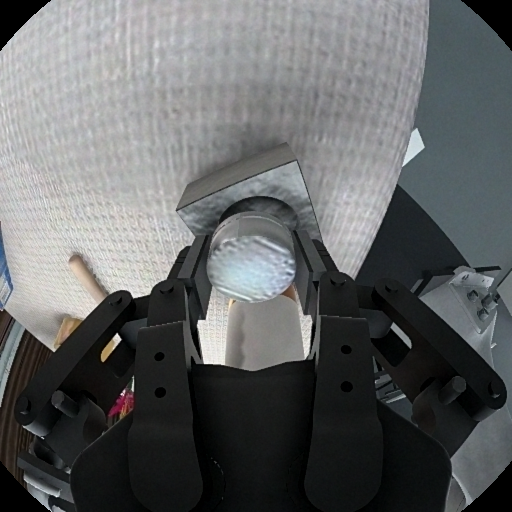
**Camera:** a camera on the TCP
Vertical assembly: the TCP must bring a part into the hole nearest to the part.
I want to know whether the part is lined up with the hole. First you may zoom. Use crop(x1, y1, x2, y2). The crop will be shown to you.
crop(180, 150, 350, 320)
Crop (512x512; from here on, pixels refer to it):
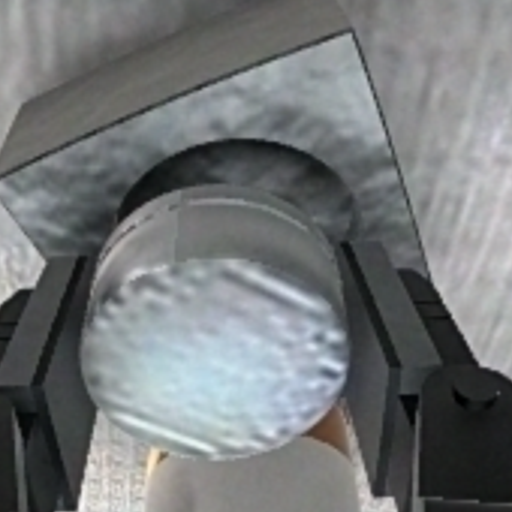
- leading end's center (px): (217, 295)
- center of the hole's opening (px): (238, 250)
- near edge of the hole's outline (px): (232, 138)
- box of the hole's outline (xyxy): [110, 138, 364, 339]
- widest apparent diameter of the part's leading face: 246 px
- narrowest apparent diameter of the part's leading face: 201 px
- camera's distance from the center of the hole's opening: 12.2 cm
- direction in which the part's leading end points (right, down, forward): [-0.03, -0.61, 0.79]
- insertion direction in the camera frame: [-0.04, -0.69, 0.72]
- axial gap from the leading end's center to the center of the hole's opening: 12.2 mm
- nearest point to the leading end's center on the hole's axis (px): (242, 295)
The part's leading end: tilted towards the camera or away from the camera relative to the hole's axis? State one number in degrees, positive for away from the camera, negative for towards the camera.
7
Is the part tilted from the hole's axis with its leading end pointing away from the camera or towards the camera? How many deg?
away, 7°
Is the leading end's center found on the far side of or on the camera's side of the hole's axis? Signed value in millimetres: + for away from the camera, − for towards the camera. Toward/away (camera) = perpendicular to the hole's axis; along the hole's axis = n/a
-0.4
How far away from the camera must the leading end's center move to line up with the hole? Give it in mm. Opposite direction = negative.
0.4
